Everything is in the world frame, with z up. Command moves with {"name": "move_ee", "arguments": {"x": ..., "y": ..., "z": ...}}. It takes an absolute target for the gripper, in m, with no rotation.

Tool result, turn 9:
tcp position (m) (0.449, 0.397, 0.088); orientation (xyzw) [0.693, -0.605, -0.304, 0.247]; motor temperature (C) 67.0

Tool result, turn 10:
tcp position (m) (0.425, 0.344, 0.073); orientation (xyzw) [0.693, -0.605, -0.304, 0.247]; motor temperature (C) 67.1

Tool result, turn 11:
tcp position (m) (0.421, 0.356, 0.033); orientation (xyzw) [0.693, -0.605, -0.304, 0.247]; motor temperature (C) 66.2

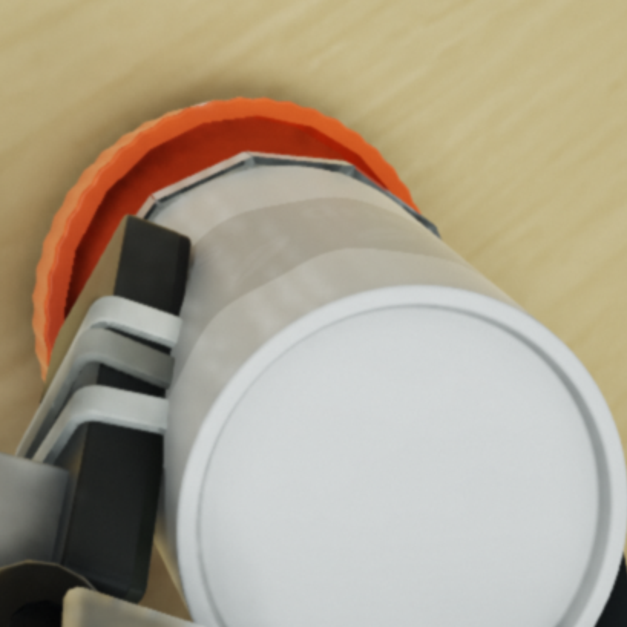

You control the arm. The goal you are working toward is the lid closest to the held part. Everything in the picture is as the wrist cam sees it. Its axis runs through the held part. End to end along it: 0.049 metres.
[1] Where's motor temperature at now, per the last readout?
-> 66.2 C
